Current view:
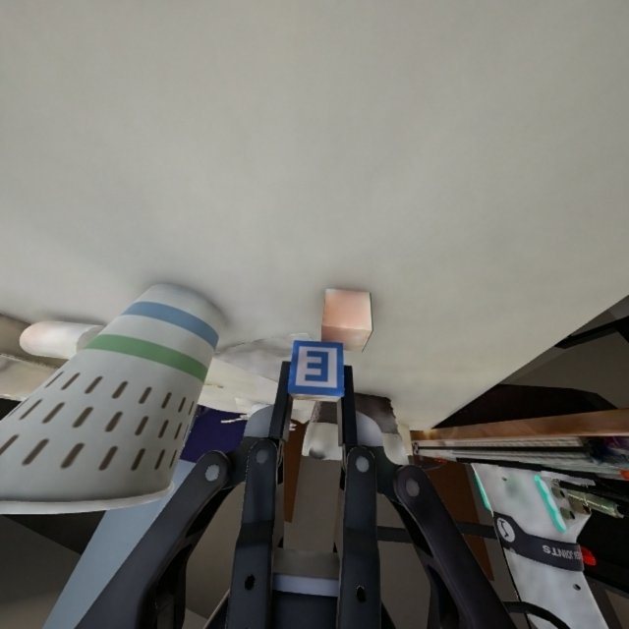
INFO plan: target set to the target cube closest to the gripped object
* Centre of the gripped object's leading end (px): x=318, y=349
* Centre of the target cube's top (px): x=344, y=340
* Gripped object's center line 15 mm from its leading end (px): x=316, y=373
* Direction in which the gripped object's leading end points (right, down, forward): [0.06, -0.86, 0.50]
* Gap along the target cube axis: 4 mm
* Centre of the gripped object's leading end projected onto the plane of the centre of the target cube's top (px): x=318, y=343

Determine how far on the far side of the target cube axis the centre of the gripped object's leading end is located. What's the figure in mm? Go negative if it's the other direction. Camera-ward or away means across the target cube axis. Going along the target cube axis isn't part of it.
+7

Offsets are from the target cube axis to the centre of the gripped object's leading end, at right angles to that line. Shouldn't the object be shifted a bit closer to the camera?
Yes

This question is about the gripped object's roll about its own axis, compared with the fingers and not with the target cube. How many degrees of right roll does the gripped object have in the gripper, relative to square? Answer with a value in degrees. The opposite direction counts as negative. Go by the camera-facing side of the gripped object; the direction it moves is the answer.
0

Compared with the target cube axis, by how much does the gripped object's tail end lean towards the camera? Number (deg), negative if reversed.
-6
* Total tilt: 7°
